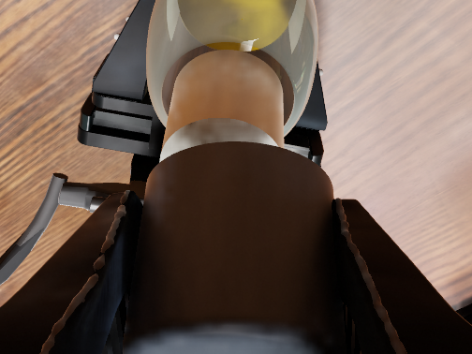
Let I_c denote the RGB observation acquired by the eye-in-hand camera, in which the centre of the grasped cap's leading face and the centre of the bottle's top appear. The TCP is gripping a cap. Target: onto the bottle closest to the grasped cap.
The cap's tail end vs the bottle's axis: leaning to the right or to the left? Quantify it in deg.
Right, 1°
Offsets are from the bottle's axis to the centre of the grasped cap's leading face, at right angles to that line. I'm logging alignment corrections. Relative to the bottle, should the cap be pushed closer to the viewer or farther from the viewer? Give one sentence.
It should be pushed farther from the viewer.
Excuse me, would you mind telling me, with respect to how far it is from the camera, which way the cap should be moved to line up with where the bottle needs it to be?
Farther from the camera
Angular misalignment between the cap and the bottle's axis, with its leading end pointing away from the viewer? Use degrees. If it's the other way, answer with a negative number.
-15
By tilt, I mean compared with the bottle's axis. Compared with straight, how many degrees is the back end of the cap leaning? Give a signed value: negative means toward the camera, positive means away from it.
+15°
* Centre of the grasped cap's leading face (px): (239, 194)
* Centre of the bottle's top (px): (221, 170)
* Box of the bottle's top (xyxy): [159, 121, 284, 215]
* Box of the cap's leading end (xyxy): [146, 141, 333, 237]
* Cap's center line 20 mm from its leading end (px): (235, 321)
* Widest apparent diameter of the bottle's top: 124 px
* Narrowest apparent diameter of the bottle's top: 93 px
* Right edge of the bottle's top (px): (285, 175)
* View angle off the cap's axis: 61°
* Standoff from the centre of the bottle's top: 1.7 cm
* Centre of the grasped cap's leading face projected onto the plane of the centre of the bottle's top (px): (242, 129)
